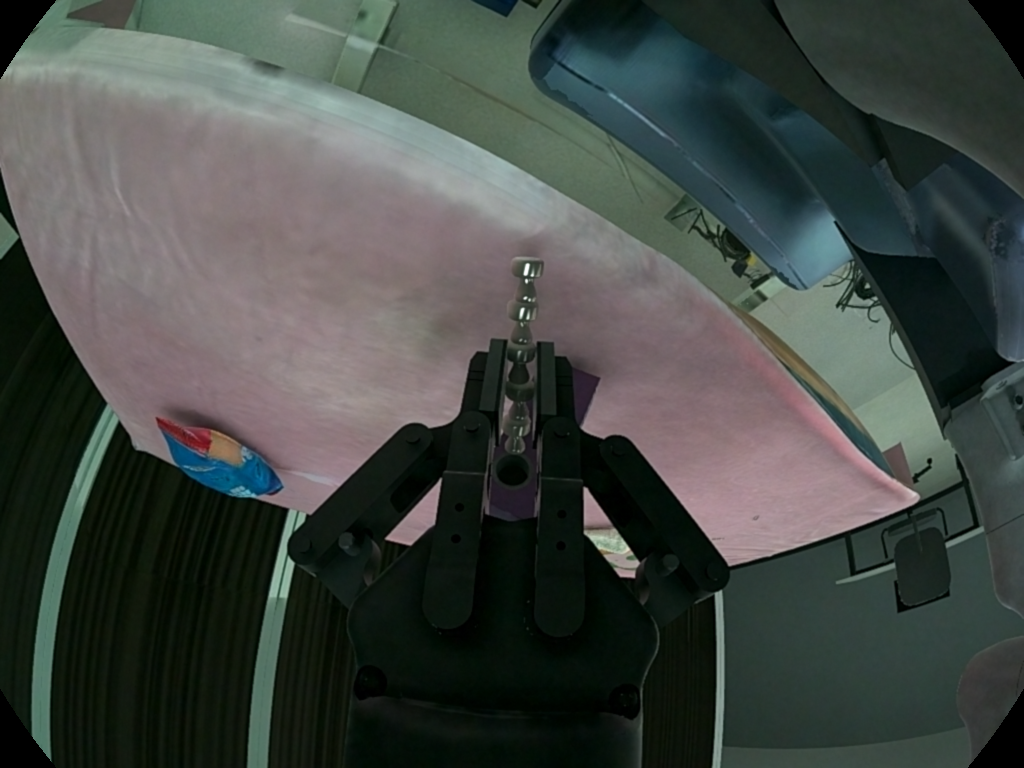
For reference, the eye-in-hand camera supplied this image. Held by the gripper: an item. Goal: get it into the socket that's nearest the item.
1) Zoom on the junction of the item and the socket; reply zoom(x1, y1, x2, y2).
zoom(410, 340, 610, 540)
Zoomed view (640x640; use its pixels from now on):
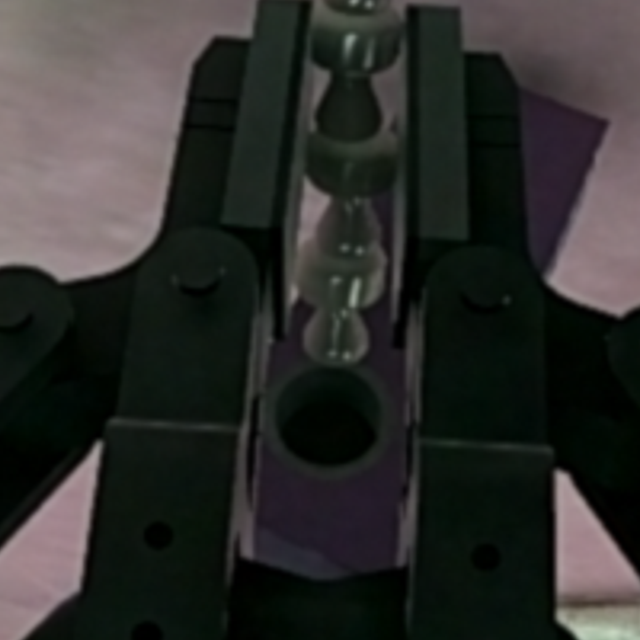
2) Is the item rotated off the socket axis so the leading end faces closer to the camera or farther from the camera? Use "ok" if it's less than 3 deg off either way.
closer
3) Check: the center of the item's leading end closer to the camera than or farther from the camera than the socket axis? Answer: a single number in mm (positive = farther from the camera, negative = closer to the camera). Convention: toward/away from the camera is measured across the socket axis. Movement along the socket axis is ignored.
-4.9
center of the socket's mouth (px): [328, 415]
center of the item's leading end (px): [334, 352]
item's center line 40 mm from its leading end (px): [349, 80]
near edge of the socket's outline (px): [326, 466]
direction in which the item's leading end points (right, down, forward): [-0.04, 0.91, 0.42]
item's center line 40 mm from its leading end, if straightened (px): [341, 200]
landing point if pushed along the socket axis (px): [331, 443]
